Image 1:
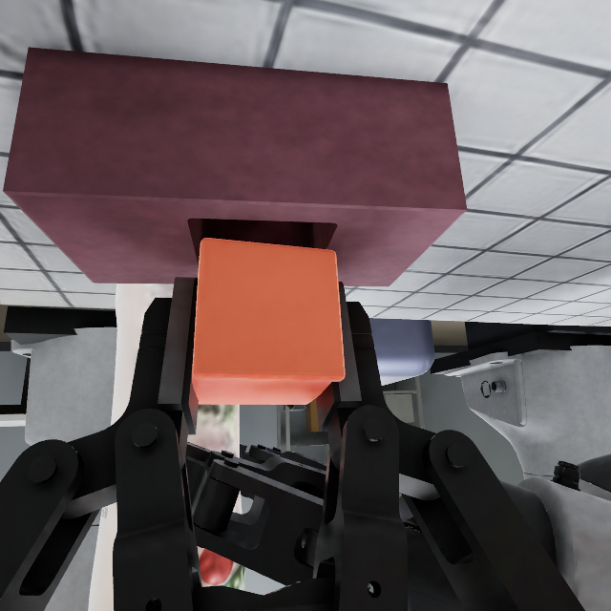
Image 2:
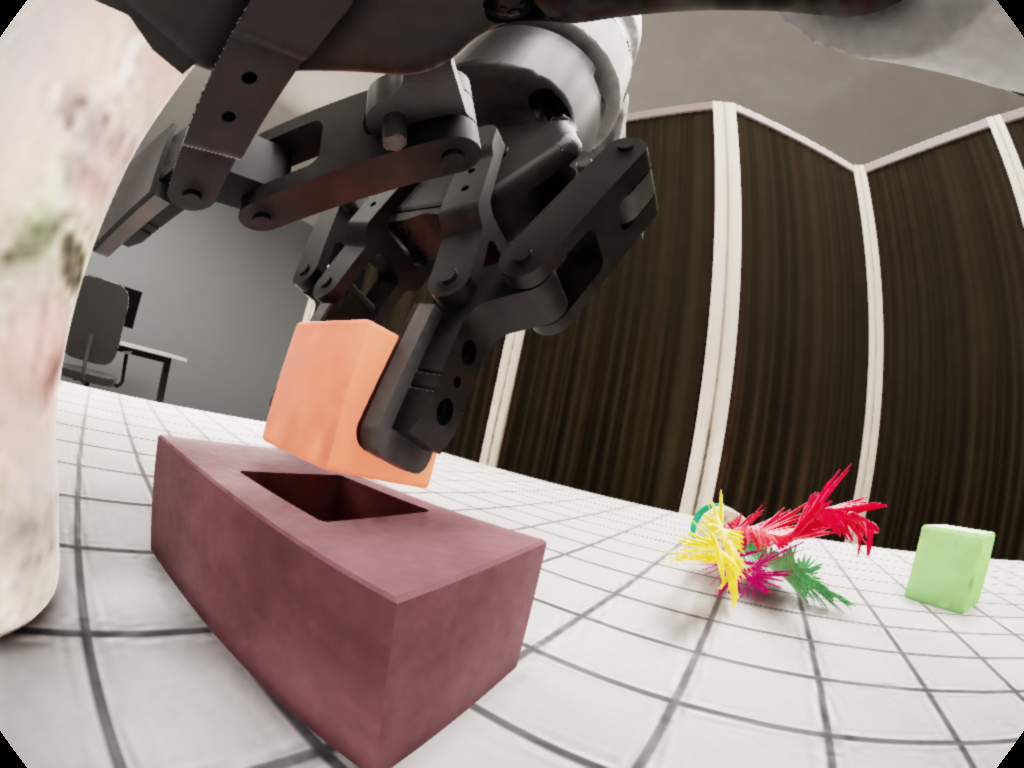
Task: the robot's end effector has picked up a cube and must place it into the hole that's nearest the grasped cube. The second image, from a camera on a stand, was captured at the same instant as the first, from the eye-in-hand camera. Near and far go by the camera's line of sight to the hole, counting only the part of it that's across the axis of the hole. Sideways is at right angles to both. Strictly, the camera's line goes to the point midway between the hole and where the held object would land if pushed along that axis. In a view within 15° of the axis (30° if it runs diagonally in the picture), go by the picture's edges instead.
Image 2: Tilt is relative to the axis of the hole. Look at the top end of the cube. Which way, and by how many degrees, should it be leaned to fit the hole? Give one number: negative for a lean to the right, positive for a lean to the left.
+4°
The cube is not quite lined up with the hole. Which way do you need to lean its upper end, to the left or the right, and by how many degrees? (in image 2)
To the left, 4°
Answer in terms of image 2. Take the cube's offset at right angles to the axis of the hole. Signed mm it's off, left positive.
-1 mm
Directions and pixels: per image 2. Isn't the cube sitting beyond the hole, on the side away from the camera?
Yes
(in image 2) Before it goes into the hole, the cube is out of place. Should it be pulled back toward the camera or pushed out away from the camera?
Pulled back
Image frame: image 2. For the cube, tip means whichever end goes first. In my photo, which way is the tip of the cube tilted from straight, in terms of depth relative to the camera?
Toward the camera
